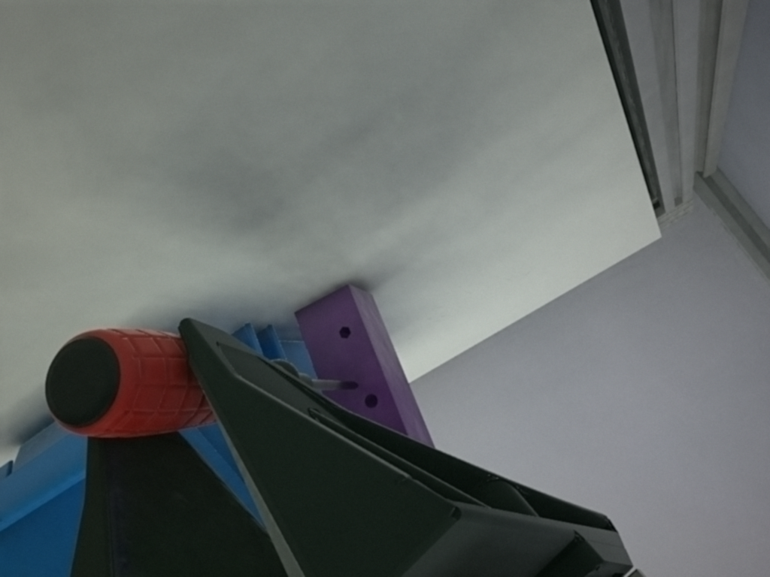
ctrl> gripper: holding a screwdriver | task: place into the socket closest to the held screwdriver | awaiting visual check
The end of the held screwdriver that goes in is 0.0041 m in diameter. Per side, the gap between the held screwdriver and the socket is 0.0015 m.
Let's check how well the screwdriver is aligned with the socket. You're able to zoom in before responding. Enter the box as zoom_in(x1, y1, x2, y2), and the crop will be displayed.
zoom_in(310, 340, 410, 440)
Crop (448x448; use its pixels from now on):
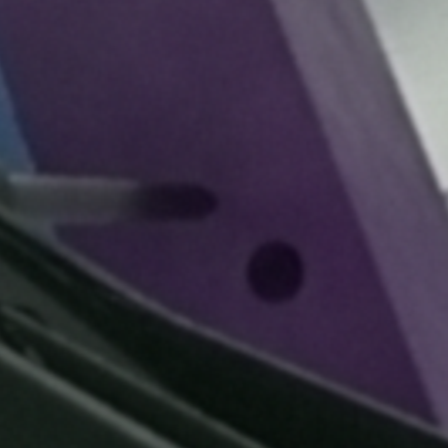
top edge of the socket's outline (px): (273, 239)
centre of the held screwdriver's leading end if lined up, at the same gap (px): (267, 273)
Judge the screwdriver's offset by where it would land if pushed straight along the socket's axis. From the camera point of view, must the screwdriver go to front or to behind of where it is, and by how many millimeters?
To front, 6.1 mm
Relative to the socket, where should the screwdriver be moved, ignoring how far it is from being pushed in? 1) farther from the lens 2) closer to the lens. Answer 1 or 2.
2
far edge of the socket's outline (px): (245, 274)
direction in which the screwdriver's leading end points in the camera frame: [0.26, 0.19, 0.95]
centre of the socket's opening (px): (275, 272)
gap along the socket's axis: 2.3 mm
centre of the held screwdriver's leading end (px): (212, 203)
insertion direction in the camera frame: [0.33, 0.17, 0.93]
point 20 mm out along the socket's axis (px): (205, 280)
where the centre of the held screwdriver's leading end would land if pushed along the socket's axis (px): (219, 202)
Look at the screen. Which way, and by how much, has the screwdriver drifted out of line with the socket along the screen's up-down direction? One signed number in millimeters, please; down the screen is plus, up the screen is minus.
-8.1 mm
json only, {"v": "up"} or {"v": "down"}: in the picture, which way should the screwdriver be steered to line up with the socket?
{"v": "down"}
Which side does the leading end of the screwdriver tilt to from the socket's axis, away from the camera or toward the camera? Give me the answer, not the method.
away
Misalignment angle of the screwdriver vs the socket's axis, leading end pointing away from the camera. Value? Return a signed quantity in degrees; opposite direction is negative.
4.3
